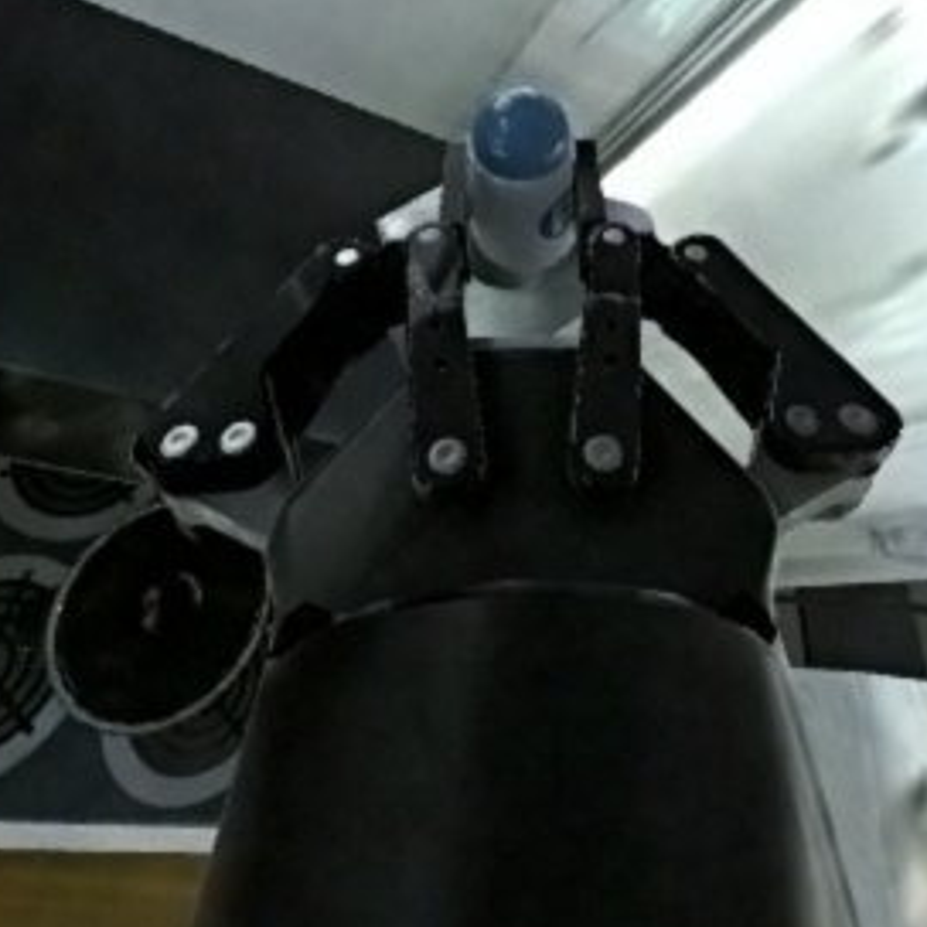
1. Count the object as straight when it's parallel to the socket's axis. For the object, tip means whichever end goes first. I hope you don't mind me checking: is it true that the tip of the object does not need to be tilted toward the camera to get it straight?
No
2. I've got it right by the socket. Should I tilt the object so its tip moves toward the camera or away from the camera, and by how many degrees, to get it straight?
Tip toward the camera, 6°
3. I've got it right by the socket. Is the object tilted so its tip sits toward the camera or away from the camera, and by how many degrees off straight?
Tip away from the camera, 6°
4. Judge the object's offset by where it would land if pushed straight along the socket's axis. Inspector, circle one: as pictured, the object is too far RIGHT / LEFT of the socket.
Right
